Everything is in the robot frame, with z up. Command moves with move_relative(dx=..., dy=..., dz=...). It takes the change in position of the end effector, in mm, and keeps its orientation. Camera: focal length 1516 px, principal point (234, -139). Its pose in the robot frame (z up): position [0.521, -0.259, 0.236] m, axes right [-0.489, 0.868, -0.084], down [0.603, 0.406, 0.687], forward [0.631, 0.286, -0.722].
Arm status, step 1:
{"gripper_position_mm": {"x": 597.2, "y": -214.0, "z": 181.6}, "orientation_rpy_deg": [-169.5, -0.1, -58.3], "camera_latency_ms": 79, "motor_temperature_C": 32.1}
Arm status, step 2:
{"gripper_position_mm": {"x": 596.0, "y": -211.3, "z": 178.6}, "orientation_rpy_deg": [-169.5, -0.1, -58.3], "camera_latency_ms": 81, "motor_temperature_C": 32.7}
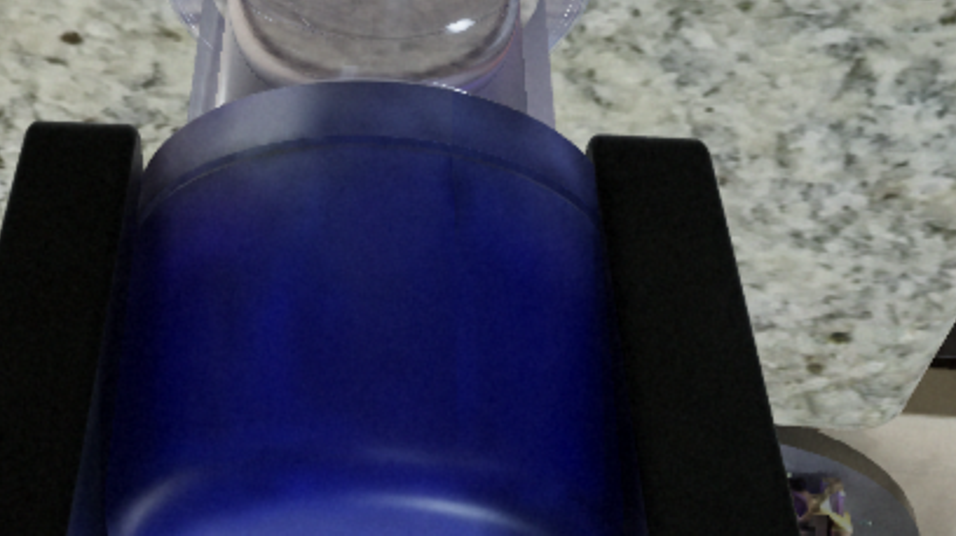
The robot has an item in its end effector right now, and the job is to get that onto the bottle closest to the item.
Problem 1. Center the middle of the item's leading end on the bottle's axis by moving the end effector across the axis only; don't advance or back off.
move_relative(dx=0.5, dy=0.0, dz=0.0)
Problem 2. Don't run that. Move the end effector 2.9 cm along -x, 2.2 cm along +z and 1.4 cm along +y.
move_relative(dx=-29.0, dy=14.0, dz=22.0)
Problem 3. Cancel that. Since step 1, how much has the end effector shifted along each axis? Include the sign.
{"x": -1.2, "y": 2.7, "z": -3.0}
